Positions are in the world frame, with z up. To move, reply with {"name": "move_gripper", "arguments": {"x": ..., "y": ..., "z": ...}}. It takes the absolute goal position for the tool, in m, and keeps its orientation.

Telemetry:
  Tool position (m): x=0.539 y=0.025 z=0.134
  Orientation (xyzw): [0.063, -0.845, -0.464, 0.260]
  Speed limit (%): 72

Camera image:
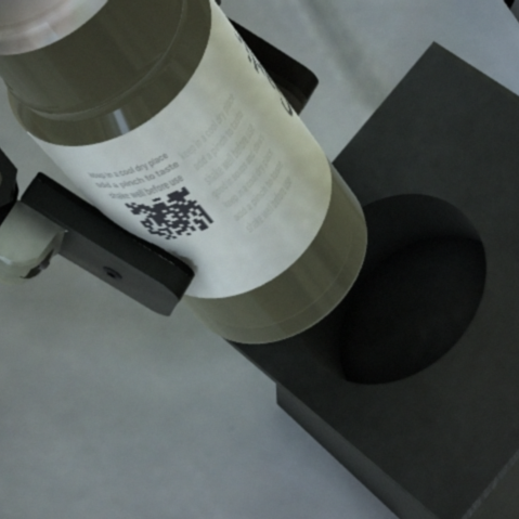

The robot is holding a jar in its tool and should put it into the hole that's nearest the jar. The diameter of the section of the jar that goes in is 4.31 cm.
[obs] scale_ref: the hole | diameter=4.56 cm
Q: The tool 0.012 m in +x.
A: {"name": "move_gripper", "arguments": {"x": 0.551, "y": 0.025, "z": 0.134}}
